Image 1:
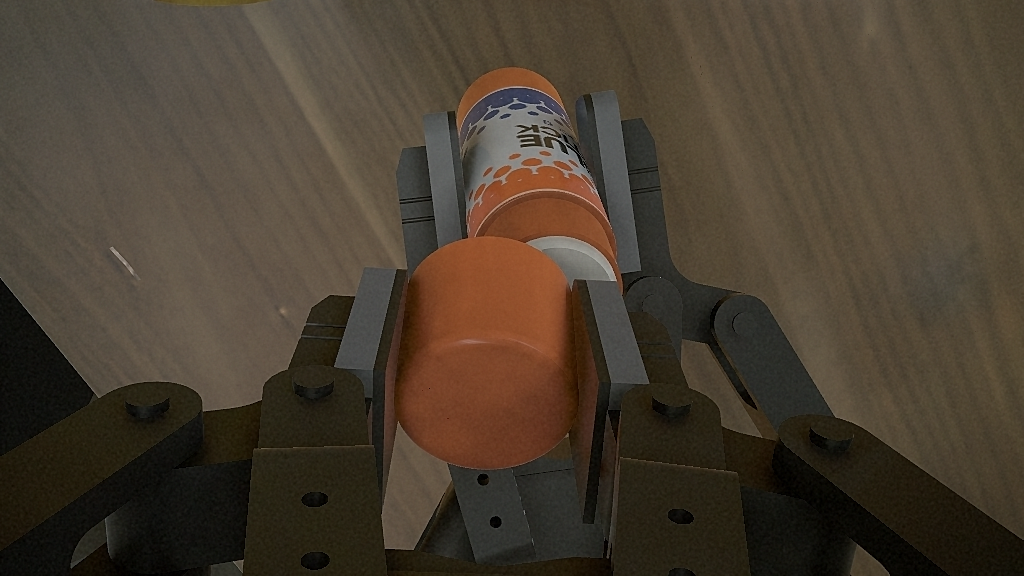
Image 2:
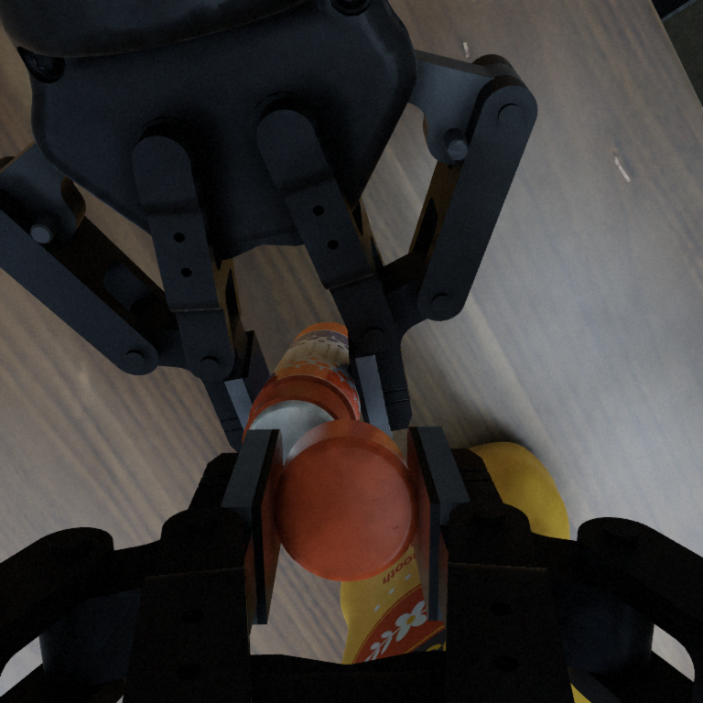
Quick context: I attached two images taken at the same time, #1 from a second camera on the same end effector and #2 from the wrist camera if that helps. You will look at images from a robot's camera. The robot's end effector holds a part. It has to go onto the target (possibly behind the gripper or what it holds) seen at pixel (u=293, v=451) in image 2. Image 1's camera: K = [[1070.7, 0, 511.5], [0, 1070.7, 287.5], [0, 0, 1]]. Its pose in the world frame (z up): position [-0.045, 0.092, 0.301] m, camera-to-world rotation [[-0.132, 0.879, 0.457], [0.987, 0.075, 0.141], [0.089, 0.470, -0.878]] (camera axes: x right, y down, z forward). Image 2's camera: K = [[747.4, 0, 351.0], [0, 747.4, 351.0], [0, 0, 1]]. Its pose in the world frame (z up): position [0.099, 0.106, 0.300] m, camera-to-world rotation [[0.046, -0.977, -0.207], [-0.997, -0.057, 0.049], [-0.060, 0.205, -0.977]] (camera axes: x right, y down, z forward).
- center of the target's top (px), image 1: (555, 301)
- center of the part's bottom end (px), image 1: (488, 304)
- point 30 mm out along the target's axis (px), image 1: (580, 399)
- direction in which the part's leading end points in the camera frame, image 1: [0.00, -0.60, 0.80]
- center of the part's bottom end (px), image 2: (345, 482)
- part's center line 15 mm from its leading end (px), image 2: (346, 498)
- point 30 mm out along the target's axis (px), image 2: (271, 504)
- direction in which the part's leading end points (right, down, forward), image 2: [-0.02, -0.04, 1.00]
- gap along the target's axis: 9 mm
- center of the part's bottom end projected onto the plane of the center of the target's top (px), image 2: (347, 467)
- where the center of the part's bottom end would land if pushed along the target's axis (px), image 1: (485, 280)
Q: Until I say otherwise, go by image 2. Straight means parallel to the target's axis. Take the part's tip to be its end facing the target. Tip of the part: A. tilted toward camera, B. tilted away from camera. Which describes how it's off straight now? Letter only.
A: B
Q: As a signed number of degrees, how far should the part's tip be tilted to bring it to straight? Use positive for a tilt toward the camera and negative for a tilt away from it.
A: +10°
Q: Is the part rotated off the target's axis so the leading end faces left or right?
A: left
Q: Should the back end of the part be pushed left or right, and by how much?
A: Left, 2°
